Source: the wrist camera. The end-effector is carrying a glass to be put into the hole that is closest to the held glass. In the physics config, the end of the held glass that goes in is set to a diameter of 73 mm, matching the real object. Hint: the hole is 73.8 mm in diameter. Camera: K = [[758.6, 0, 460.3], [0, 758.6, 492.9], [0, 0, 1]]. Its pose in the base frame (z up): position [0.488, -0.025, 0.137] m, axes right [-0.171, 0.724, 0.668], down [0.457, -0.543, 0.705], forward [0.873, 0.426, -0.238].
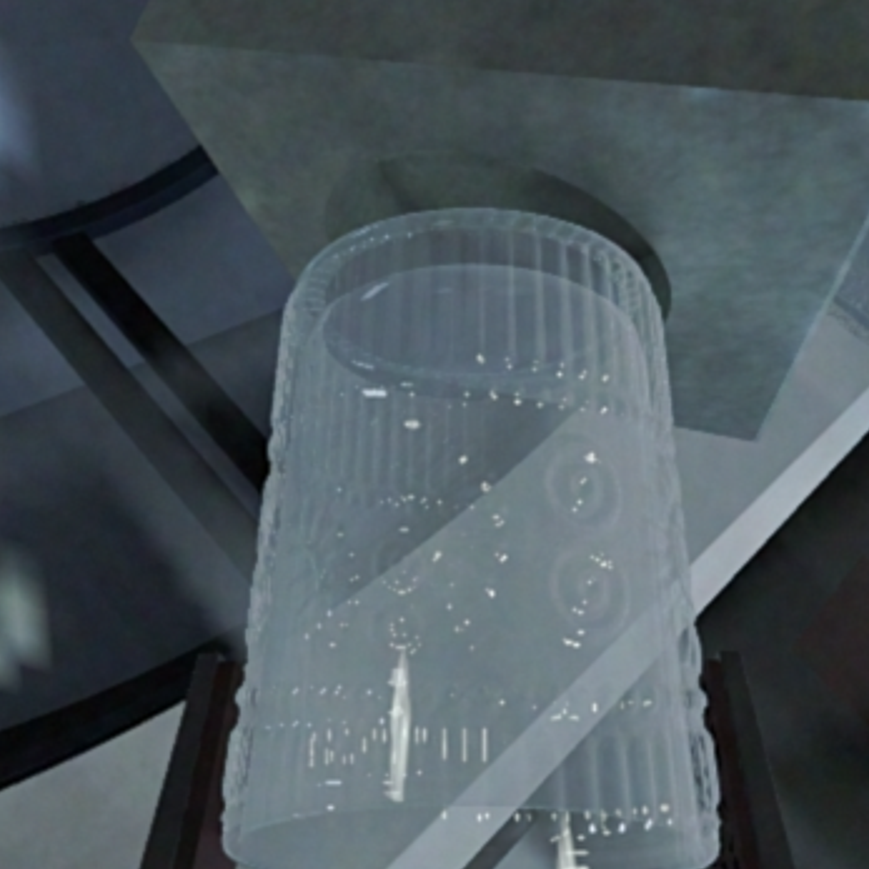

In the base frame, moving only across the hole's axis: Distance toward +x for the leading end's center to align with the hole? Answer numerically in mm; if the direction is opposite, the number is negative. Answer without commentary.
7.1
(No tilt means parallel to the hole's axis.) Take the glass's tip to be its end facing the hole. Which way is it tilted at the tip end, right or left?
left
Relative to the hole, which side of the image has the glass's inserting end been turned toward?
Left
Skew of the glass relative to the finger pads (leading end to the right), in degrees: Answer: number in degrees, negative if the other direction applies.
1
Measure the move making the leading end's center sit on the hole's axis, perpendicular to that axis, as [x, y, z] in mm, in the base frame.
[7.1, 2.7, 0.7]
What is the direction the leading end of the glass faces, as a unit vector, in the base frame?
[-0.22, 0.64, -0.74]
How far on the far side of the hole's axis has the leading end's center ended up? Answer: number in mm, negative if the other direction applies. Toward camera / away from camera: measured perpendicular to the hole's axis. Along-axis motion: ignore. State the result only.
-7.3
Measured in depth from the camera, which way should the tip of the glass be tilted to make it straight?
Toward the camera
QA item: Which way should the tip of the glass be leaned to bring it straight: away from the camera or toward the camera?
The tip should be leaned 2° toward the camera.
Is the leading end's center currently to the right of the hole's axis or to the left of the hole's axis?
Left
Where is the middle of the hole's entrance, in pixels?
x=493, y=278
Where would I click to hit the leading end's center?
x=471, y=310
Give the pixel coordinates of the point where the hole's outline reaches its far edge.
x=469, y=348
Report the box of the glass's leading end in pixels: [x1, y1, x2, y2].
[295, 201, 649, 379]
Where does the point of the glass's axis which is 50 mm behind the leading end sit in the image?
x=470, y=561
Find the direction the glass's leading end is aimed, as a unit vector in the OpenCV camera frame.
[0.01, -0.97, 0.26]
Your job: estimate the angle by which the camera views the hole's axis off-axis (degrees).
60°
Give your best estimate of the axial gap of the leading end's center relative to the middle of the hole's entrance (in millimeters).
12.3 mm
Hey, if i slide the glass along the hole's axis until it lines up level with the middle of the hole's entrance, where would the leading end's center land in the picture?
x=488, y=256
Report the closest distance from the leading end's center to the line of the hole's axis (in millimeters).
7.6 mm
